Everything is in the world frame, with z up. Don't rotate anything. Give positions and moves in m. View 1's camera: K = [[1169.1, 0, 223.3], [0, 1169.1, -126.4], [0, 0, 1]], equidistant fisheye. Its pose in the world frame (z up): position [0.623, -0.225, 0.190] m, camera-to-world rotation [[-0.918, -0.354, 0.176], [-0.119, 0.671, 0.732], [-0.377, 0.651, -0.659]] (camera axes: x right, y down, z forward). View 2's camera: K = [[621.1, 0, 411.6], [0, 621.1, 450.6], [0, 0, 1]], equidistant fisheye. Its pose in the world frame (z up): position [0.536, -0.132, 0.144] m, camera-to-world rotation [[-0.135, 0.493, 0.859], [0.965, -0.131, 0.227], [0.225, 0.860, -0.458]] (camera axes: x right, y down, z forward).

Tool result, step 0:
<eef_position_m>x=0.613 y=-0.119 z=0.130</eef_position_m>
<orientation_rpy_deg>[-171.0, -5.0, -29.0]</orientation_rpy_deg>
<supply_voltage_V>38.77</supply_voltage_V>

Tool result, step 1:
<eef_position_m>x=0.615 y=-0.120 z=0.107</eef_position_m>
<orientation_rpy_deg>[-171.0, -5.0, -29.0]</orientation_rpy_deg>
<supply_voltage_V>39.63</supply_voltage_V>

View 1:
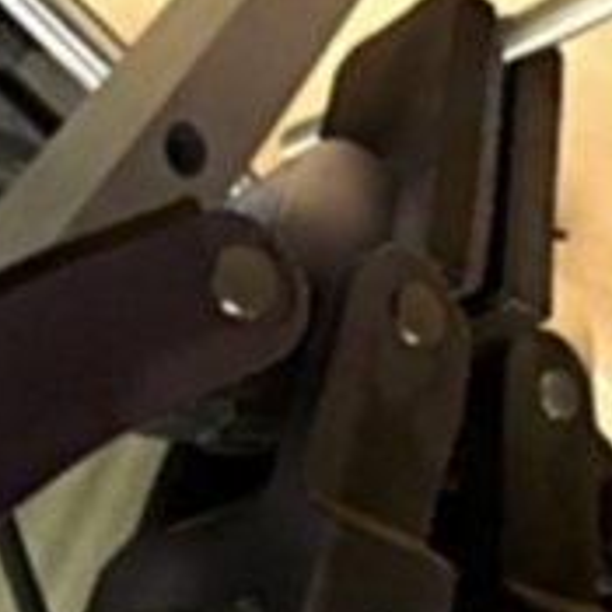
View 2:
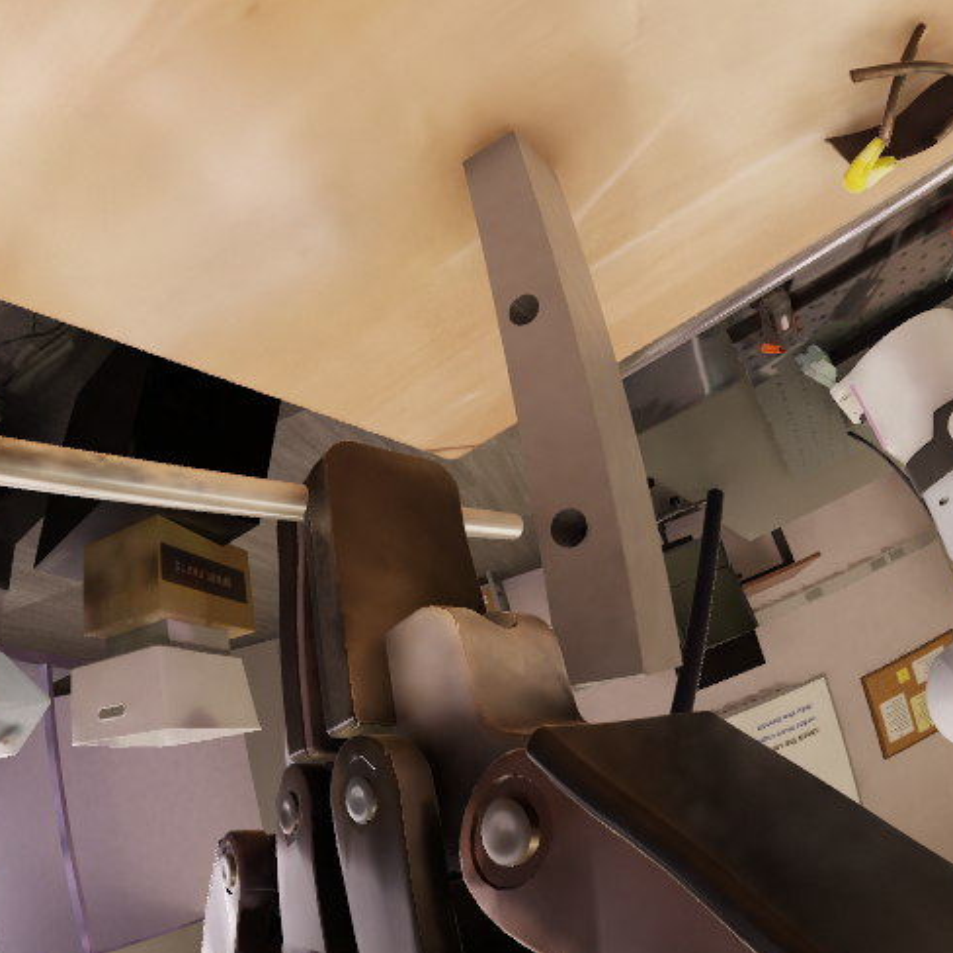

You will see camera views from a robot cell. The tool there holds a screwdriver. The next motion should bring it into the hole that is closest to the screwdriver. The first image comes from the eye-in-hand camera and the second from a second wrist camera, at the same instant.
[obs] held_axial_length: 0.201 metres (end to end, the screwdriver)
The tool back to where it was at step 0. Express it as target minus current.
x=-0.002 y=0.001 z=0.023

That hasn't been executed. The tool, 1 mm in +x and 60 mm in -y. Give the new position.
x=0.616 y=-0.180 z=0.107

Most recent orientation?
[-171.0, -5.0, -29.0]
